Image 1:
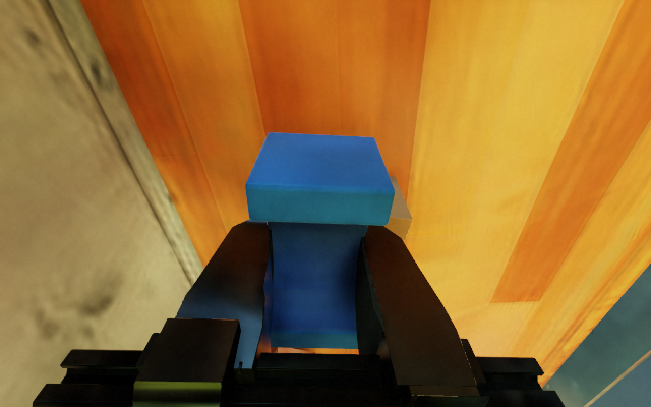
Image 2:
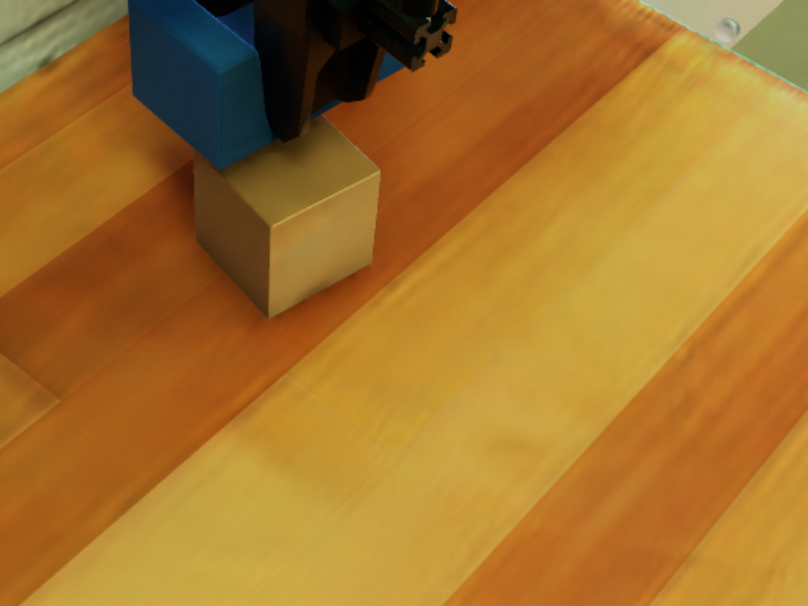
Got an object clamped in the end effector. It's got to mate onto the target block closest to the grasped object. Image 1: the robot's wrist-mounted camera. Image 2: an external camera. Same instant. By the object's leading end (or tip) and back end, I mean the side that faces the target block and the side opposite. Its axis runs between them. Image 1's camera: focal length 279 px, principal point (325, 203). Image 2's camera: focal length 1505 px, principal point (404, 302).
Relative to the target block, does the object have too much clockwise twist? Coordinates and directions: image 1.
No.
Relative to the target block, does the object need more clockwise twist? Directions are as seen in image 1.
Yes.
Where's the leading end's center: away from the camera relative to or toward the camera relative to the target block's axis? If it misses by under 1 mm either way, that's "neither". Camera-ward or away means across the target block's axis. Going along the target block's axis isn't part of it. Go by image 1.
toward
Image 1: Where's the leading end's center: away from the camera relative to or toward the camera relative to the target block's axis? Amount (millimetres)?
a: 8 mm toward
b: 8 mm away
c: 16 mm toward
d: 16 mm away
c
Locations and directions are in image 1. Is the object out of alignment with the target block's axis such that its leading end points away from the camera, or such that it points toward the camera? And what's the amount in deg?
away, 1 degree
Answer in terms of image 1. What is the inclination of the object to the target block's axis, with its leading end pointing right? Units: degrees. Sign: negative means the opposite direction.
-1
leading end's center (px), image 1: (317, 219)
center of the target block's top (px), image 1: (364, 245)
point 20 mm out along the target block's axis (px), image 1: (370, 290)
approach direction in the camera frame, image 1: [0.00, -0.58, 0.82]
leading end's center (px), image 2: (281, 77)
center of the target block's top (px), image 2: (286, 157)
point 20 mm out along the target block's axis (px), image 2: (289, 87)
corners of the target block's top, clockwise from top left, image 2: (189, 145), (302, 92), (383, 170), (269, 228)
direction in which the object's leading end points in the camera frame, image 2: [-0.10, 0.65, 0.76]
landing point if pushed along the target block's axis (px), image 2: (280, 86)
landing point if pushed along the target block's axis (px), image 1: (318, 214)
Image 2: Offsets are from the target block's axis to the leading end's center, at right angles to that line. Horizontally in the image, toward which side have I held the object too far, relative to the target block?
The left.
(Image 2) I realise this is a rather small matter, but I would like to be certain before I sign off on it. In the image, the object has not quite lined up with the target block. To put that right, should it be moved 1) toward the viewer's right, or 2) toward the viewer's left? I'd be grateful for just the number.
1
